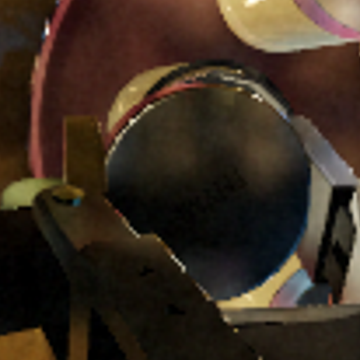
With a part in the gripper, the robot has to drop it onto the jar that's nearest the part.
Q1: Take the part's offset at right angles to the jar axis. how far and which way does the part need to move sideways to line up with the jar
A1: 9.3 mm right

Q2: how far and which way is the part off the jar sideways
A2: 9.3 mm left

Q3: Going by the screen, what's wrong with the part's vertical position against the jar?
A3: It's low
